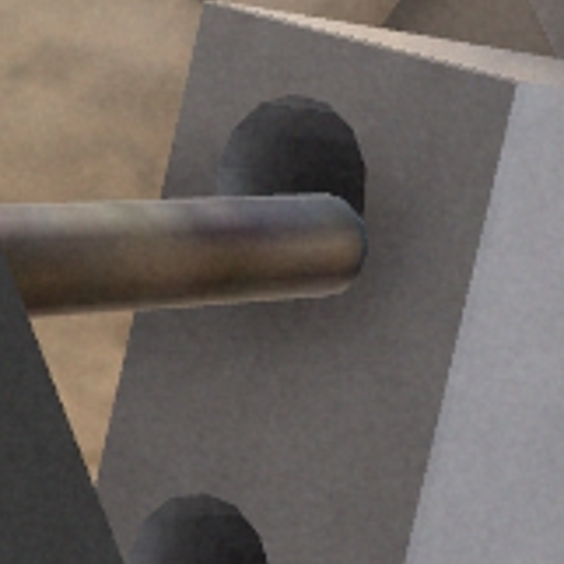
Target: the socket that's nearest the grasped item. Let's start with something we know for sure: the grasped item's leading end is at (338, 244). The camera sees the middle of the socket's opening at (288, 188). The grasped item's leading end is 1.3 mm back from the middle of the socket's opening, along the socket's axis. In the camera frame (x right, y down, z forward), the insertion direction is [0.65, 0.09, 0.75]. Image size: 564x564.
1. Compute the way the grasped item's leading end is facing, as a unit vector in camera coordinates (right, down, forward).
[0.70, 0.02, 0.72]
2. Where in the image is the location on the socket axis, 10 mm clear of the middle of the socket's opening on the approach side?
(180, 179)
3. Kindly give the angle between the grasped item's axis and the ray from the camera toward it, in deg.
38
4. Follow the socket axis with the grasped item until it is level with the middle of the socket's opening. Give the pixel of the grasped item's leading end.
(352, 244)
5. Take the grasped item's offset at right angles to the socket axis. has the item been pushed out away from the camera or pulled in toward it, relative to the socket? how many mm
pulled in toward the camera, 4.6 mm
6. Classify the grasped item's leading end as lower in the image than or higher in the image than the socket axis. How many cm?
0.29 cm lower
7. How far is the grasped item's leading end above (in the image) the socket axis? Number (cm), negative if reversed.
-0.29
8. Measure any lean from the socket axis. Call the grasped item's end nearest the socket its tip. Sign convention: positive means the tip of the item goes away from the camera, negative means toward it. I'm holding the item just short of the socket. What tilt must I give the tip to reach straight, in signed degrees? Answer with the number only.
3
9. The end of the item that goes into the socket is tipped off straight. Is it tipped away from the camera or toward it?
toward
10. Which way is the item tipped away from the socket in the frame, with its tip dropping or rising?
rising
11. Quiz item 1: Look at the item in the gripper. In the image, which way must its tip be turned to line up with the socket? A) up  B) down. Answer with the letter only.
B
